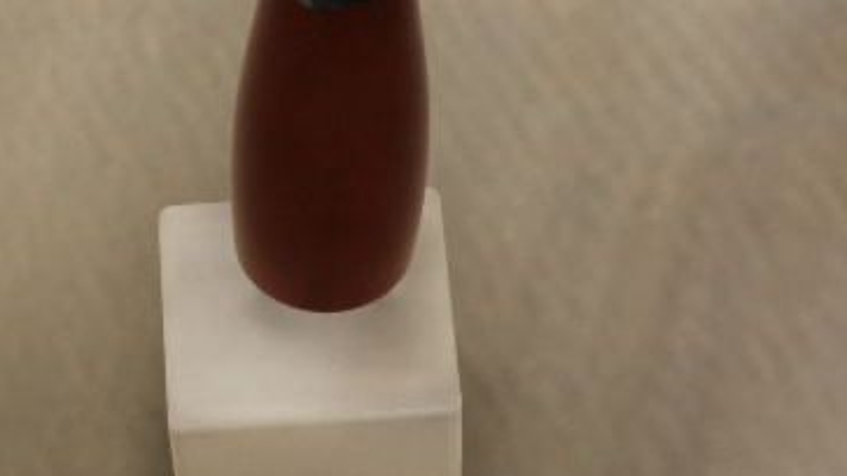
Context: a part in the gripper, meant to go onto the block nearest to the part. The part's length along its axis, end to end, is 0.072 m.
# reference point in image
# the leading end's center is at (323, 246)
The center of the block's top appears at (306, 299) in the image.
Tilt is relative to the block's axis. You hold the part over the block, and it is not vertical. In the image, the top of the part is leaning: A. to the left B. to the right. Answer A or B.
B
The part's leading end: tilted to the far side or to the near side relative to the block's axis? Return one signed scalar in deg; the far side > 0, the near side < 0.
-1
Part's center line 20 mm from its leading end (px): (332, 112)
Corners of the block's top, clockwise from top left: (156, 200), (438, 179), (462, 404), (167, 425)
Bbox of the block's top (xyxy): [156, 179, 462, 425]
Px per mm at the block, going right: 9.9
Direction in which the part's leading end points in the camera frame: [0.00, 0.57, 0.82]
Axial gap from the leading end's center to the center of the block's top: 8 mm
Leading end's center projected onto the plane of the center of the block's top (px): (326, 296)
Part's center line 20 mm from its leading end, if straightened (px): (316, 116)
